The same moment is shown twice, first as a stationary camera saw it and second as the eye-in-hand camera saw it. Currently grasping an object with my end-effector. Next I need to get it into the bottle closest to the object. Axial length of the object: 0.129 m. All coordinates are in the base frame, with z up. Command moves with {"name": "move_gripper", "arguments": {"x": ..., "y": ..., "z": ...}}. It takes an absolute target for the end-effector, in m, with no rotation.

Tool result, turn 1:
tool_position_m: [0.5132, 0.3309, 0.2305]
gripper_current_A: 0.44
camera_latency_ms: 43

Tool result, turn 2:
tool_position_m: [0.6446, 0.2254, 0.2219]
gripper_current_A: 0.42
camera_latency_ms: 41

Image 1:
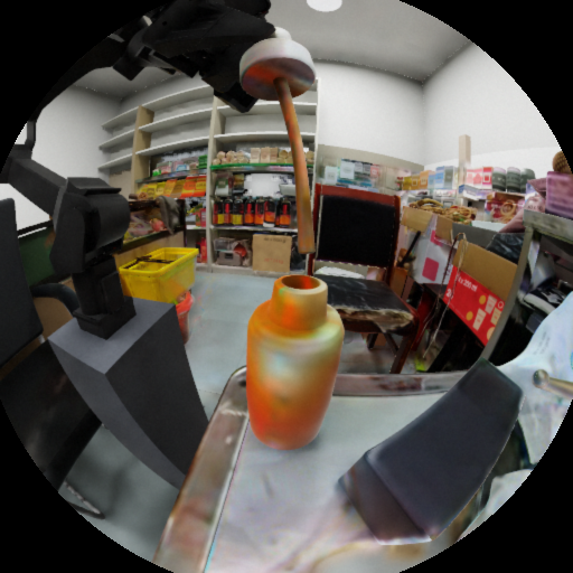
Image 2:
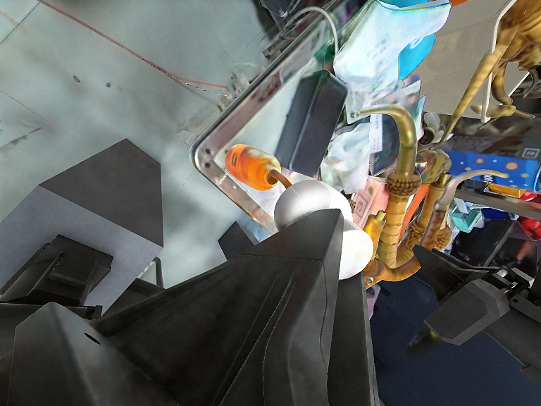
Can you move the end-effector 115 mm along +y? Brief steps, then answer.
Now at [0.6446, 0.2254, 0.2219]
Move by [0.0000, 0.1150, 0.0000]
x: 0.6446 + 0.0000 = 0.6446
y: 0.2254 + 0.1150 = 0.3404
z: 0.2219 + 0.0000 = 0.2219
So: {"name": "move_gripper", "arguments": {"x": 0.6446, "y": 0.3404, "z": 0.2219}}
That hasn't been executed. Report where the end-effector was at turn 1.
[0.5132, 0.3309, 0.2305]
